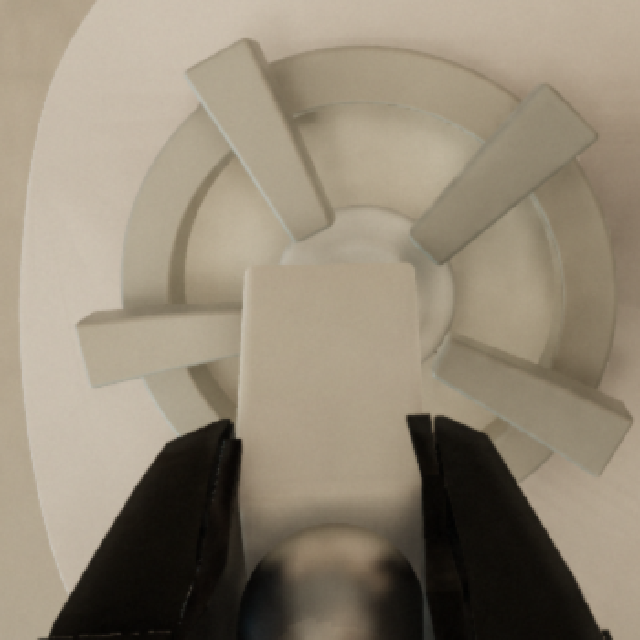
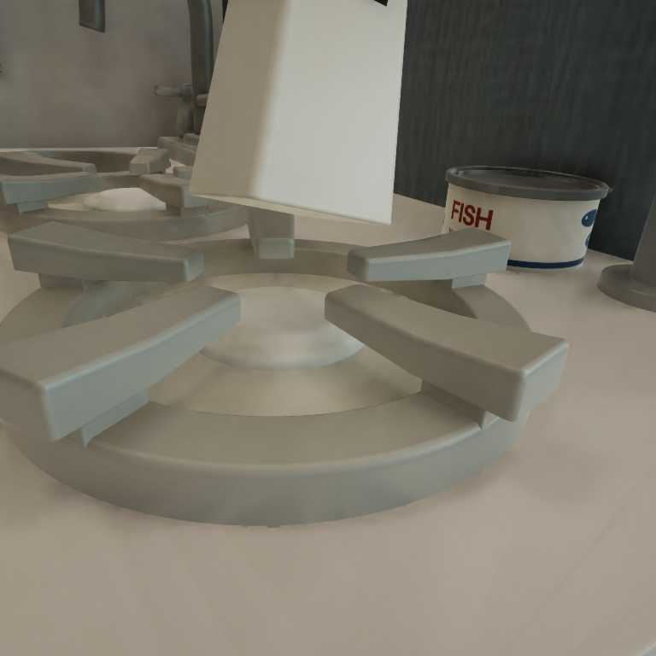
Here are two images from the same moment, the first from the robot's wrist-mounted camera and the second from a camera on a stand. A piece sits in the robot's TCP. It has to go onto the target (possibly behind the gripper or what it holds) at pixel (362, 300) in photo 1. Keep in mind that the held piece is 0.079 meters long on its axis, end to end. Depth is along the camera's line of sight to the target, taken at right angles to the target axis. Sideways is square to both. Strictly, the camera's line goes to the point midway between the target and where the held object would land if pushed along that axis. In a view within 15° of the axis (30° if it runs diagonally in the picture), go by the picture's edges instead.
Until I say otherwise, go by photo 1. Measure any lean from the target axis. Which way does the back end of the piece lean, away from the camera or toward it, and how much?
Away from the camera, 10 degrees.

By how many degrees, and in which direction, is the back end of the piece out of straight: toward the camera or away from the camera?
10°, away from the camera

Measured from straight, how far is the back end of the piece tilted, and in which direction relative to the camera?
10°, away from the camera

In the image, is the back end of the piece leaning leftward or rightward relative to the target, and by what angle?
Rightward, 13°

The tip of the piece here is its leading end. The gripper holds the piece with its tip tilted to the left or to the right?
The tip is tilted to the left.

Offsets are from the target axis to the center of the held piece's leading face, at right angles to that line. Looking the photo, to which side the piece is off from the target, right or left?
Left

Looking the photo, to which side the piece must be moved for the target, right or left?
Right

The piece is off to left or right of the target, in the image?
Left
